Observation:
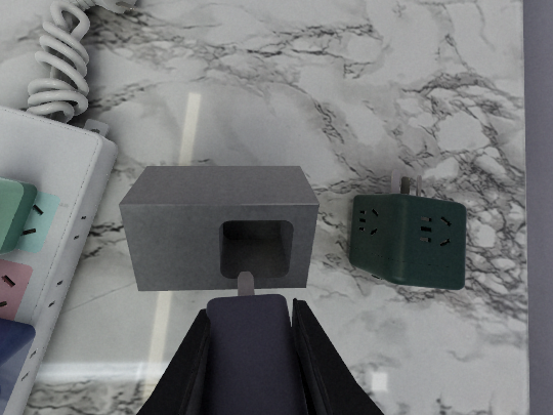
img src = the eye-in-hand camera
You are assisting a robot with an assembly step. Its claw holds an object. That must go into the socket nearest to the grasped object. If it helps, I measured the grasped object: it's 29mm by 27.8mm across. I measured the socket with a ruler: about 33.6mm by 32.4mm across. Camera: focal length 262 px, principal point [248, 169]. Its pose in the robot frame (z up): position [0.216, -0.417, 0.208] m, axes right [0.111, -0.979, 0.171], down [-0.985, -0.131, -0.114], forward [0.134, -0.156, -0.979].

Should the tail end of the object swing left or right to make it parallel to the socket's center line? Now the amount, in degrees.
0°

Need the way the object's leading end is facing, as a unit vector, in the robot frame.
[0.59, -0.02, -0.81]

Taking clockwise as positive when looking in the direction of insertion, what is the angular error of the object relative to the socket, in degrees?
-3°

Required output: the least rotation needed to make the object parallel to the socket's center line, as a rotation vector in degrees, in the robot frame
[-1, 4, -1]

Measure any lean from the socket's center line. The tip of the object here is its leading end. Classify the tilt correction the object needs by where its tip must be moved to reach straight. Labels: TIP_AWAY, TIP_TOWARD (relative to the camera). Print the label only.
TIP_AWAY

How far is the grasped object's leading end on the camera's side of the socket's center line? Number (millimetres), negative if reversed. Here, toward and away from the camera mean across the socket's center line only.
-6.2

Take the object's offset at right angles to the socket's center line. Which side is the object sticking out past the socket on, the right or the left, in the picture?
left

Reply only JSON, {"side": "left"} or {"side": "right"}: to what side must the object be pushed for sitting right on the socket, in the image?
{"side": "right"}
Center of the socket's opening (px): [255, 251]
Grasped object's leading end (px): [245, 282]
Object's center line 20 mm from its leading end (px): [248, 331]
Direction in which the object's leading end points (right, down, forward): [-0.05, -0.48, 0.87]
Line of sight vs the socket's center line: 43°
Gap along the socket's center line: 11.6 mm
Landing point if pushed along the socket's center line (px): [244, 262]
